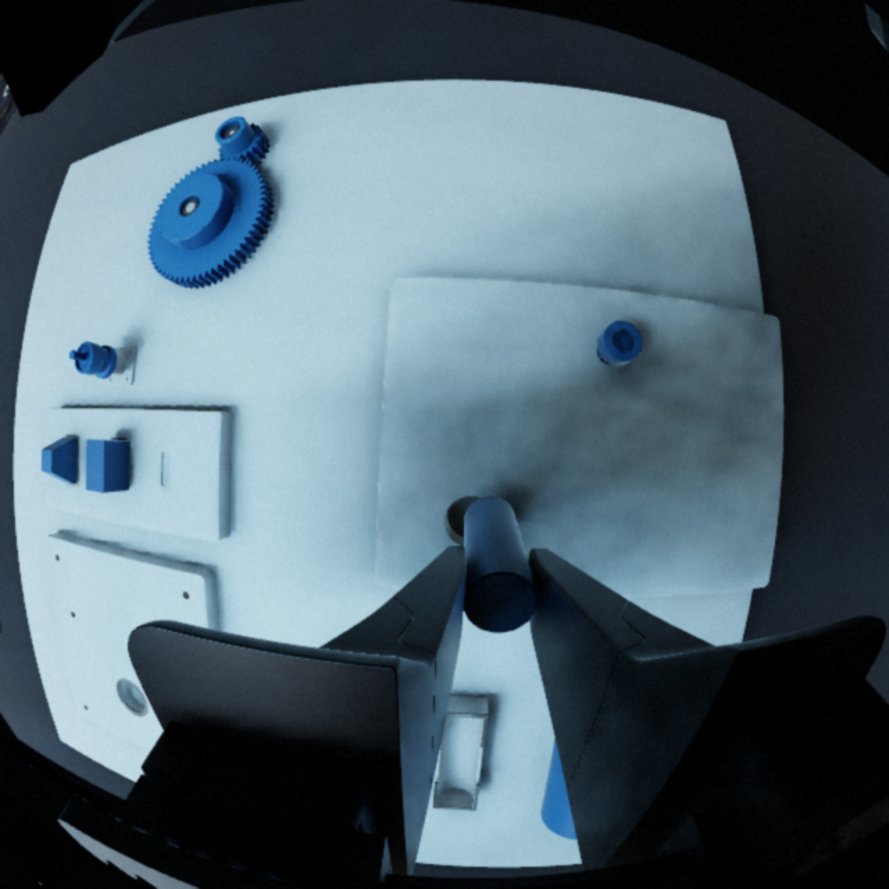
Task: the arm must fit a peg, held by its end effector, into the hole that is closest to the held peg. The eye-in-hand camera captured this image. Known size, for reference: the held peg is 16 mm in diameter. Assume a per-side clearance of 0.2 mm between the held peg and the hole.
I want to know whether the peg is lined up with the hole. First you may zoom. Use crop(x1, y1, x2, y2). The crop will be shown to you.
crop(390, 460, 550, 620)
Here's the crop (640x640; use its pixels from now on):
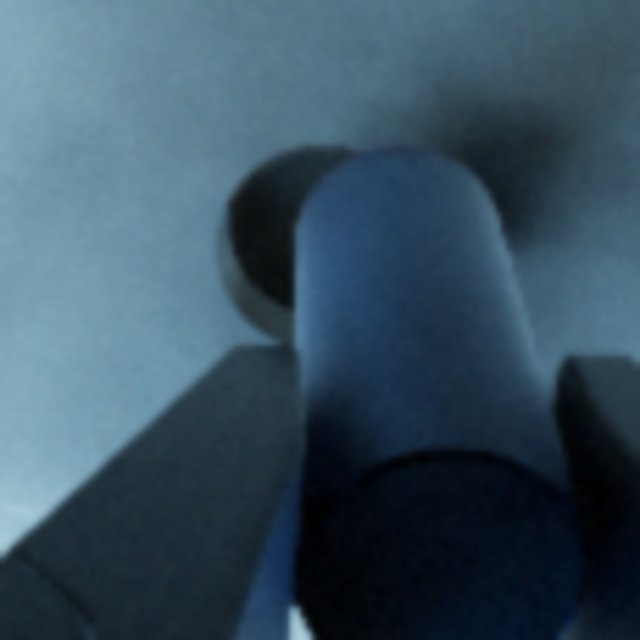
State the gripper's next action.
Swing the peg's rear end 13 deg up in the image, pivoting on its leading end. Shift the peg 6 mm left and 1 mm down in the image. Then guide it straight in.
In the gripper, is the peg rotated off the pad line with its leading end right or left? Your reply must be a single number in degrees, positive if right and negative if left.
+1
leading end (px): (397, 239)
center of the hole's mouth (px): (322, 249)
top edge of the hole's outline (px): (323, 145)
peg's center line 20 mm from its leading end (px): (412, 349)
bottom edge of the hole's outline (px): (321, 351)
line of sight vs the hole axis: 10 deg
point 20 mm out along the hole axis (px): (321, 297)
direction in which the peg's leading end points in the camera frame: [0.04, -0.22, 0.98]
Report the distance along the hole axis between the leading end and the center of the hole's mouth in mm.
Unclear when looking along the axis: about 0 to 12 mm. A look from the side would help.
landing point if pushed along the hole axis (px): (396, 232)
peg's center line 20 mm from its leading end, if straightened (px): (408, 287)
